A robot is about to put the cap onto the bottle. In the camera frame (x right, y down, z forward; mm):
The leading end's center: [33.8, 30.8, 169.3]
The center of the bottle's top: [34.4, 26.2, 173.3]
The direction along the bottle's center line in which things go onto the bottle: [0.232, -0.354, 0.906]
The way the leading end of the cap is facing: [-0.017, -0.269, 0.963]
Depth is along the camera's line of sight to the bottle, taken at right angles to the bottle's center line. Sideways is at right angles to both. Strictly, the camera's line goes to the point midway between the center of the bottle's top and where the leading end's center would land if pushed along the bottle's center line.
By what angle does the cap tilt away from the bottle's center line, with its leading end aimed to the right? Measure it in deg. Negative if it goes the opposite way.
-14

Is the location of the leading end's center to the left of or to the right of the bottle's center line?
Right

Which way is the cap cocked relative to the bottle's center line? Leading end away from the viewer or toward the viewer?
Away

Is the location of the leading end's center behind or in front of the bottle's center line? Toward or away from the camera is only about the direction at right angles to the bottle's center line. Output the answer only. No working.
Behind
